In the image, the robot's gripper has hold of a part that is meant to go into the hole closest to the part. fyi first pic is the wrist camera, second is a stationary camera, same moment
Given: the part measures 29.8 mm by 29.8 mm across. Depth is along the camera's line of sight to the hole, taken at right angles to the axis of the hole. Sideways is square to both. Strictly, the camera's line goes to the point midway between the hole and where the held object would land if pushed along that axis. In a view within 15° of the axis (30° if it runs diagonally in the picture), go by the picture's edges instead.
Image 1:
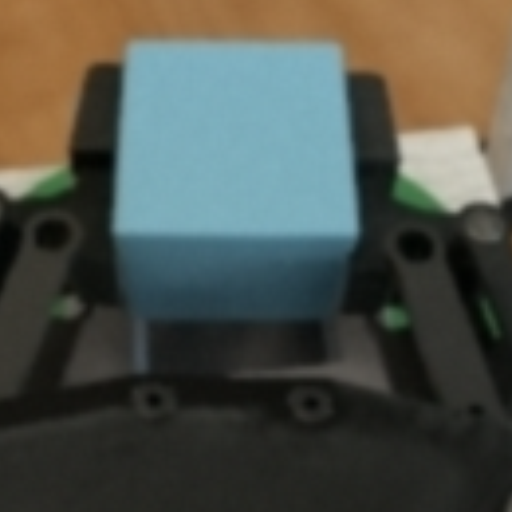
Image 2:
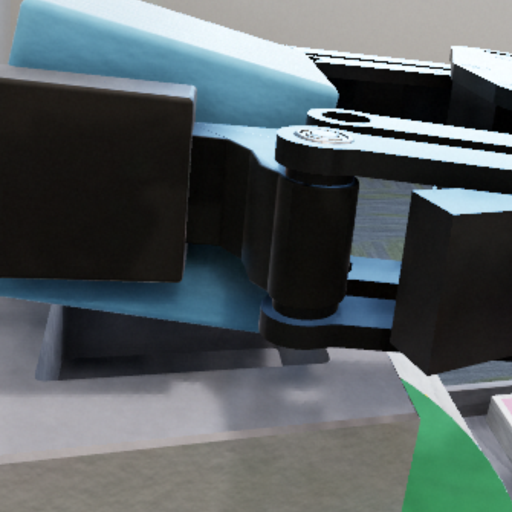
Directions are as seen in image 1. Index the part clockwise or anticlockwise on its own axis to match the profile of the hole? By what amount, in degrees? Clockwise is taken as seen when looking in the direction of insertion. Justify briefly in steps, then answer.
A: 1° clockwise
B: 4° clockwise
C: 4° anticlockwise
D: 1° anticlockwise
Across its lower end, its midline runs from [134, 231] to [324, 232]
Matched to the hole, that would run from [134, 238] to [323, 226]
So it's rolled about 4° clockwise
Answer: C
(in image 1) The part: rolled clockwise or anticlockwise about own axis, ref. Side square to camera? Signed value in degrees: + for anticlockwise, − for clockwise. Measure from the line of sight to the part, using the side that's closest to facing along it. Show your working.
Across its lower end, its midline runs from [134, 231] to [324, 232]
Square to the camera, that would run from [134, 227] to [324, 237]
So it's rolled about 3° anticlockwise
Answer: +3
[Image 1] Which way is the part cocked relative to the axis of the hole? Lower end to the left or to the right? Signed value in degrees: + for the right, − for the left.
-3
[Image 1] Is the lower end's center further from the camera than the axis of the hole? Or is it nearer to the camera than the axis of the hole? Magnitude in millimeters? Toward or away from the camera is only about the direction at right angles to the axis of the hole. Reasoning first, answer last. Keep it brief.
Image 1: lower end at [229, 232], hole at [231, 286]
Image 2: lower end at [137, 261], hole at [189, 302]
Let g be the gap along the axis, d the offset away from image 1's camera, and s the offset to the right in image 1
s ≈ 0.4 mm
In image 1 it looks 8.4 mm out along the axis: 0.53 g + 0.85 d = 8.4
In image 2 it looks 4.9 mm out along the axis: 0.87 g - 0.03 d + 0.5 s = 4.9
Solving: g = 5.6 mm, d = 6.4 mm
Answer: further, 6.4 mm
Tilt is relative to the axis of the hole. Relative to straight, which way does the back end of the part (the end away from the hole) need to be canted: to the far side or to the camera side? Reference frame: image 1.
Far side
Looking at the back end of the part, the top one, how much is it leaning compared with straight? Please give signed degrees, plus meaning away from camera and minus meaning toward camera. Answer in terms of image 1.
-10°
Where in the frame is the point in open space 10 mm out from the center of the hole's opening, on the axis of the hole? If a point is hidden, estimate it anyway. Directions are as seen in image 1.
[228, 251]
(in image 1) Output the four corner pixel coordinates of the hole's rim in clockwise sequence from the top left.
[132, 217], [314, 200], [343, 362], [135, 381]
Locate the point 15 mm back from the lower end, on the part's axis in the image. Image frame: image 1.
[232, 186]
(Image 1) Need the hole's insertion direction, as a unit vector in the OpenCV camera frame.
[0.05, 0.71, 0.70]
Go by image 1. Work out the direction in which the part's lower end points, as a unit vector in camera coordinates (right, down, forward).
[-0.01, 0.58, 0.81]
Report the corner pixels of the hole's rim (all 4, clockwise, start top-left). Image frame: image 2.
[64, 249], [290, 250], [331, 363], [32, 382]
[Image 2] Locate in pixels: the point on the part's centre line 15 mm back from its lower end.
[166, 149]
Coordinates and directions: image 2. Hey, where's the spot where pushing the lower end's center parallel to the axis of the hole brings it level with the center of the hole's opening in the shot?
[134, 301]
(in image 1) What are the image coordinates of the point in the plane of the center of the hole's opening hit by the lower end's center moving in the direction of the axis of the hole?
[231, 253]
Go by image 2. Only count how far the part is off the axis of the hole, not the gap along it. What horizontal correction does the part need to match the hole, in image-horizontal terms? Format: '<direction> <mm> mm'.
right 6.4 mm
